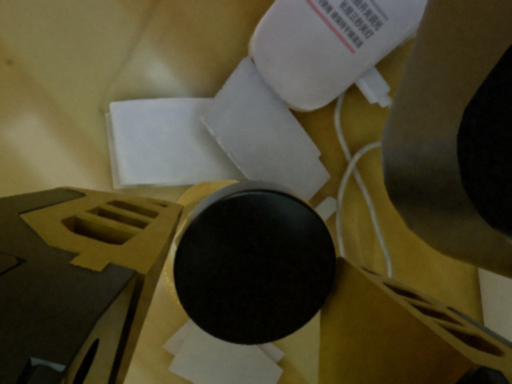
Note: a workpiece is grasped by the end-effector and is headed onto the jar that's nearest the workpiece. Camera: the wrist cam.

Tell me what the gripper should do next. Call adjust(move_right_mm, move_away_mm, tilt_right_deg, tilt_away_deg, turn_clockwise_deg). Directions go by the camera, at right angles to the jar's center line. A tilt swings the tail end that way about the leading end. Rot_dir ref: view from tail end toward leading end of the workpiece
adjust(-10.0, 5.6, 2, -2, 0)
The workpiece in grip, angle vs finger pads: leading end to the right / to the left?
Left
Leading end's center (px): [252, 253]
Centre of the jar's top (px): [225, 267]
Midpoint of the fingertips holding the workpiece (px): [258, 243]
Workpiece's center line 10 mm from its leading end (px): [255, 266]
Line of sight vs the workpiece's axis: 24 deg
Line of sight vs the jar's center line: 23 deg
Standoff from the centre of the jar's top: 7.6 mm
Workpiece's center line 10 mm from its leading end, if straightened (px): [256, 264]
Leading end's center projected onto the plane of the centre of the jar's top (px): [249, 245]
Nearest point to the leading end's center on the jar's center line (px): [226, 276]
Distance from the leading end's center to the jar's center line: 11.5 mm
